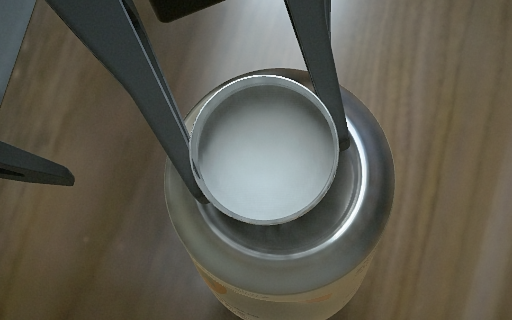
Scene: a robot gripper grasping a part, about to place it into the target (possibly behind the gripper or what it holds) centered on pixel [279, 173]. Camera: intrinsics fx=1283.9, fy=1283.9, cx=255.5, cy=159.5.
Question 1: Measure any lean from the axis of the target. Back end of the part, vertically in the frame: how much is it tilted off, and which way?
8°, down
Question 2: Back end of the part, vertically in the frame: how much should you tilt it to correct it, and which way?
8°, up
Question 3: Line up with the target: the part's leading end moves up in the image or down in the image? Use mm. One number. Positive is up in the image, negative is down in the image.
-2.6
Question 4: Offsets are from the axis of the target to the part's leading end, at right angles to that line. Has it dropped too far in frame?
No
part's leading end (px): [266, 154]
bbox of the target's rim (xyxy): [200, 96, 359, 252]
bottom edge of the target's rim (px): [279, 252]
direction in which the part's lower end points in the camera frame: [0.06, 0.07, 1.00]
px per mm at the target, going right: 3.6
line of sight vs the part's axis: 5°
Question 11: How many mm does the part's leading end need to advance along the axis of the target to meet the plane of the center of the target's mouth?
Hard to tell when looking along the axis: roughly 0 to 37 mm. A side view would settle it.
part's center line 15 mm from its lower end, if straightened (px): [265, 141]
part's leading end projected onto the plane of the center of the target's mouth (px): [268, 164]
